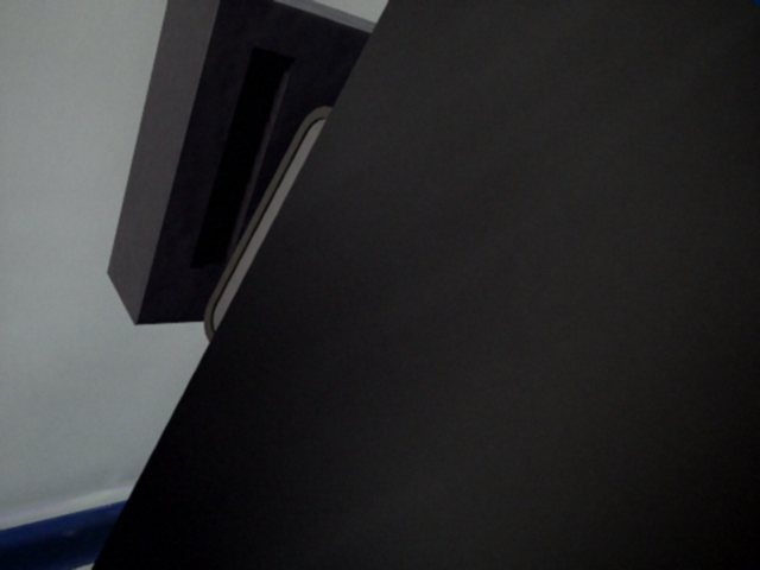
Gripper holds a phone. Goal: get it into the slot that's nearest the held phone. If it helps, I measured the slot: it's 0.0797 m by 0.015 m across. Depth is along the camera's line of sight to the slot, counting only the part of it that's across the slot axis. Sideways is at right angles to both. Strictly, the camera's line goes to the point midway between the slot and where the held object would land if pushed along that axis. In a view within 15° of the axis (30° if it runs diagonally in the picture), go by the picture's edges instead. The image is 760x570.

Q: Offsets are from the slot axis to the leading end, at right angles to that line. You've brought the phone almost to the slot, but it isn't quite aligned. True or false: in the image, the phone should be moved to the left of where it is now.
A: False
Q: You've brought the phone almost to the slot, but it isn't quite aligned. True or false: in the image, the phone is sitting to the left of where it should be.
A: True
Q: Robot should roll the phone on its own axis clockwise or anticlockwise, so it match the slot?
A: anticlockwise
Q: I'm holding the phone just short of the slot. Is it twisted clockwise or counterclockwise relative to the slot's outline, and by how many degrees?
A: Clockwise, 14 degrees.
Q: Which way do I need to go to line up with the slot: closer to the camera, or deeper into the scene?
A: Deeper into the scene.
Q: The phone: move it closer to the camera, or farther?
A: Farther
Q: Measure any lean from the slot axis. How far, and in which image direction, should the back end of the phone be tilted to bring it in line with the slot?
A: 4° to the left
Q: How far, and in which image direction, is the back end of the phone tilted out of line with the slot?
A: 4° to the right
